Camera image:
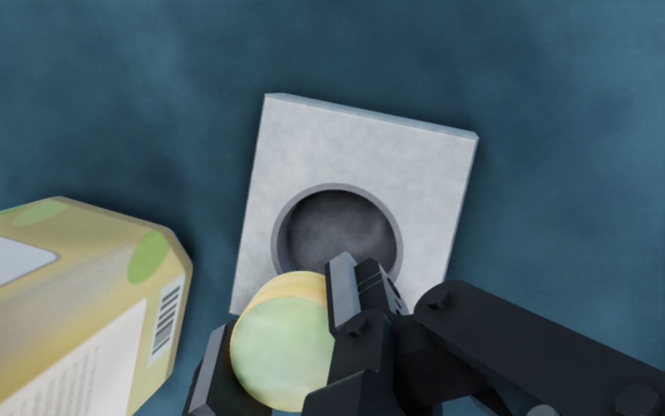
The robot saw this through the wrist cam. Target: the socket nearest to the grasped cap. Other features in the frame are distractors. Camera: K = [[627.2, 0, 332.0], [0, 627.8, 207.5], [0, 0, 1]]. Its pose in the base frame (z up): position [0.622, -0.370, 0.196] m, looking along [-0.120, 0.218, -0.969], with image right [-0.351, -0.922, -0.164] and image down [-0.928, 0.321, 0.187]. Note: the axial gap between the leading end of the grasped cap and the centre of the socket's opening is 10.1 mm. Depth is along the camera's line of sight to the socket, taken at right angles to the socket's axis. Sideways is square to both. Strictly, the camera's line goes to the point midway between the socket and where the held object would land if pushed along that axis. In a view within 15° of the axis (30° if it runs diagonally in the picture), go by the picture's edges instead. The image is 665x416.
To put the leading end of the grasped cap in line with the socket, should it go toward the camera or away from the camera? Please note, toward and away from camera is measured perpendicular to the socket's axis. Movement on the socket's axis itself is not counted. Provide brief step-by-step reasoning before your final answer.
Leading end at [303, 325], socket at [335, 249]
Gap along the axis ≈ 10.1 mm
Pushed straight in, it lands at [310, 313]
Its miss has a component of 67.5 px away from the camera
Scale that way ≈ 3.23 px/mm
Offset = 67.5 / 3.23 = 20.9 mm
Final answer: toward
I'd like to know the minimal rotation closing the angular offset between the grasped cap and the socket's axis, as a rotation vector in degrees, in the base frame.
[-4, 0, 0]
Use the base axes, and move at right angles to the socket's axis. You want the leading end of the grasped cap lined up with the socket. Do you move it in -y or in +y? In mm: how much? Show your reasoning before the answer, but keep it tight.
Move right ≈ -3.2 mm, along [-0.77, -0.64, 0.00]
Move away from the camera ≈ -20.9 mm, along [-0.64, 0.77, 0.00]
y: -3.2 × -0.64 + -20.9 × 0.77 = -14.0 mm
Final answer: -y, 14.0 mm
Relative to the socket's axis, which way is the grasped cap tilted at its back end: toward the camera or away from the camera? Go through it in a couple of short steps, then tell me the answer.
If it were straight, the grasped cap would be seen about 25° from end-on
It's seen about 22° from end-on
Its back end leans 25 - 22 = 3° toward the camera, so its leading end points away from the camera
Final answer: toward
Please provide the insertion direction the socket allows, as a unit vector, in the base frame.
[0.00, 0.00, -1.00]
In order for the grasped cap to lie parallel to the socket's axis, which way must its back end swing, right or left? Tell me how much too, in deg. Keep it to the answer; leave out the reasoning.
left, 3 degrees
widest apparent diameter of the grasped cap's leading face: 114 px
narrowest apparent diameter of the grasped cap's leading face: 107 px
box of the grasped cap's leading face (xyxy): [248, 270, 360, 379]
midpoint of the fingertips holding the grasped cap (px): [298, 327]
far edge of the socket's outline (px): [307, 298]
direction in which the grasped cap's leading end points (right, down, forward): [0.10, -0.18, 0.98]
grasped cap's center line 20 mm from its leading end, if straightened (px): [287, 355]
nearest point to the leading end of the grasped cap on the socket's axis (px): [329, 258]
